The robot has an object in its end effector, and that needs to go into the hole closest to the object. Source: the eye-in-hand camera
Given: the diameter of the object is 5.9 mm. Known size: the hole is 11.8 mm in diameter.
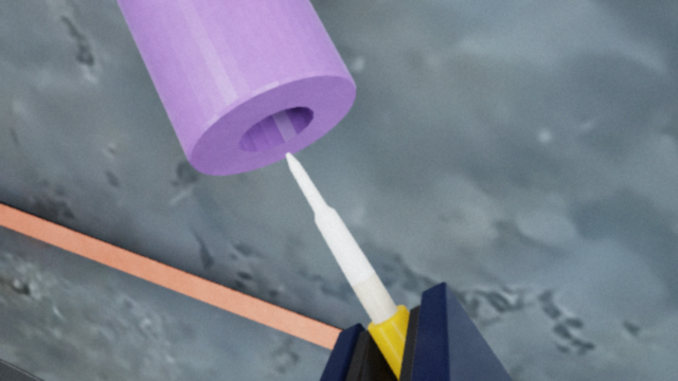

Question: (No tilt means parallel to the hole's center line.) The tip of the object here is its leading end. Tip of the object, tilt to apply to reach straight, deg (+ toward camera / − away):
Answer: -11°

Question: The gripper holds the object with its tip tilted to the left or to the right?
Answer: The tip is tilted to the left.

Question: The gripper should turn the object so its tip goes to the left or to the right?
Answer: So the tip goes to the right.

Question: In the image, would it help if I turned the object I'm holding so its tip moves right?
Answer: Yes

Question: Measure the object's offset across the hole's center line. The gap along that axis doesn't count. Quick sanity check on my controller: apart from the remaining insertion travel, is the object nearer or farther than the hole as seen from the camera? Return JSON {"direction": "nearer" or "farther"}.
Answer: {"direction": "nearer"}

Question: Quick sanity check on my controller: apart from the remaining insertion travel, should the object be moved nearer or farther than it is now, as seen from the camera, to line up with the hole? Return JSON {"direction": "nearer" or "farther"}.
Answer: {"direction": "farther"}
